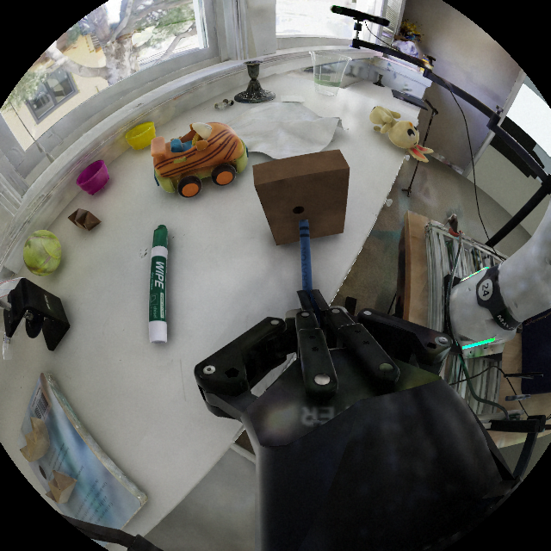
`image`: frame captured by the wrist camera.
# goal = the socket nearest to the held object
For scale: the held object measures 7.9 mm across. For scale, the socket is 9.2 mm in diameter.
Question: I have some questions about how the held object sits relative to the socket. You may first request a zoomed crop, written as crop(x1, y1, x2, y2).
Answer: crop(260, 180, 360, 280)
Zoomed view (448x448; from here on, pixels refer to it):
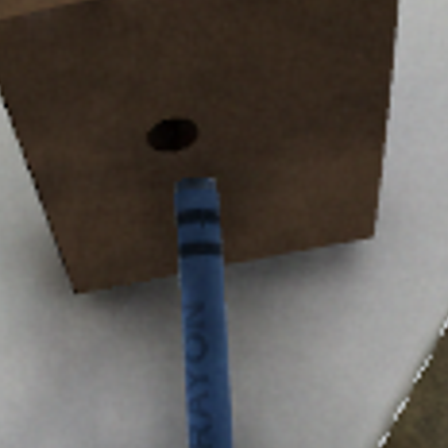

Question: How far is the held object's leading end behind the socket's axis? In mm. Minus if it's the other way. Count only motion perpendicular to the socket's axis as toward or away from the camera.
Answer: 7.9

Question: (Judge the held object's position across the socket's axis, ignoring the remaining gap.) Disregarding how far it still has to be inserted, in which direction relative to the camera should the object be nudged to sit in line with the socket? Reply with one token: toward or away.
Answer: toward

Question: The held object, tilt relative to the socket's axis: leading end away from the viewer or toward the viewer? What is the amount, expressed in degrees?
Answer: 20.9 deg toward

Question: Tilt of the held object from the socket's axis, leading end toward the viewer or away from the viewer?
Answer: toward

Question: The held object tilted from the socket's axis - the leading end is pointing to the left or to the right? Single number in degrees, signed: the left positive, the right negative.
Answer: -9.1

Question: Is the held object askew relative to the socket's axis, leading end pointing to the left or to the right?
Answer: right

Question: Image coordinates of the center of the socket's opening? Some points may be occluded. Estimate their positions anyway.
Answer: (172, 135)

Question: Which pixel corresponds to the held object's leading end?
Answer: (195, 181)

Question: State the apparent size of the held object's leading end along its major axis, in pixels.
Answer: 41

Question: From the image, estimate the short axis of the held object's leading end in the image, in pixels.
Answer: 11

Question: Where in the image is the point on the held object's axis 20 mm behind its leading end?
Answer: (202, 290)

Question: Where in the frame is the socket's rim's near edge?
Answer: (168, 118)

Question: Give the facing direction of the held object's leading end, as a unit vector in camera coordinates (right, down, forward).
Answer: [-0.04, -1.00, 0.04]

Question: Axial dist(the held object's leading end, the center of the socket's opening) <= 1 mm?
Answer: no

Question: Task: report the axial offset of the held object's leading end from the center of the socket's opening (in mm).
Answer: 5.0

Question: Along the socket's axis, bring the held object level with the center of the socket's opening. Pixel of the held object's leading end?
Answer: (189, 160)
